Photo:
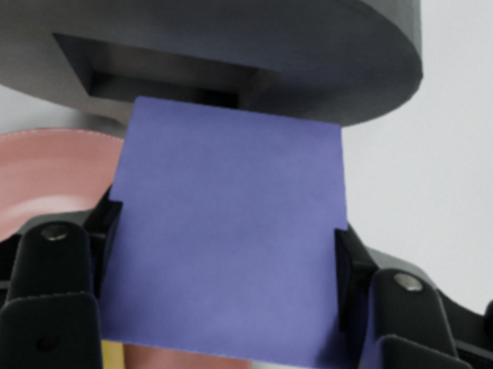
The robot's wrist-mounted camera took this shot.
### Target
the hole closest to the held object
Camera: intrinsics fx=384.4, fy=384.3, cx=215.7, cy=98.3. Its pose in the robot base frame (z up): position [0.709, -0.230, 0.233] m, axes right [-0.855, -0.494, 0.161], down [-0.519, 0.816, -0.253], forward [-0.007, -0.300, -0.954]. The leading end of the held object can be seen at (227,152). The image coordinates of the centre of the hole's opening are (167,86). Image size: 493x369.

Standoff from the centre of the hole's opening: 17.8 mm
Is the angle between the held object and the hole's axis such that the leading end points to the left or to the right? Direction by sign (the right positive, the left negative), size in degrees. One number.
1.4
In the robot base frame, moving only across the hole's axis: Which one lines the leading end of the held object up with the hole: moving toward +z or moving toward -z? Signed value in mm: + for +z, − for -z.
8.1
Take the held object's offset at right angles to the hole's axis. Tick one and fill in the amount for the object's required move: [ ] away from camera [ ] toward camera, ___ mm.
Toward camera, 10.2 mm
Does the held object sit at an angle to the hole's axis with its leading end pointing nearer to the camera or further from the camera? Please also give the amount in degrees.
16.8 degrees further
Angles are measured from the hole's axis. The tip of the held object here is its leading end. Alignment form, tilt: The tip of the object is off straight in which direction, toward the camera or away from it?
The tip is off straight by 16.8° away from the camera.
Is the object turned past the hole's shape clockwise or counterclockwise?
counterclockwise
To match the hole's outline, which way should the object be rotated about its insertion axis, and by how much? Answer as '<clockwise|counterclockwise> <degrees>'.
clockwise 6.6
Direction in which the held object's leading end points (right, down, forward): [0.12, -0.83, 0.54]
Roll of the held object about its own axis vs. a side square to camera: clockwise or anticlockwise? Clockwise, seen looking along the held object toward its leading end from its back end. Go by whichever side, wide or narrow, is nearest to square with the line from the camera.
Clockwise
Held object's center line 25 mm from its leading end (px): (220,225)
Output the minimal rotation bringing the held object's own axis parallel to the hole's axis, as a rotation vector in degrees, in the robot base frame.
[-15, -7, 3]
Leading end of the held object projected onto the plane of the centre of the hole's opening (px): (233,103)
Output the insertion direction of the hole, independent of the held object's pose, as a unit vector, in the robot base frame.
[0.39, -0.92, 0.00]
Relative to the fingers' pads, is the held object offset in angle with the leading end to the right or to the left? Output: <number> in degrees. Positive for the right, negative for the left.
0.0
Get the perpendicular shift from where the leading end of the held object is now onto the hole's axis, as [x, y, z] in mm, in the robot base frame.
[22.3, 9.6, 8.1]
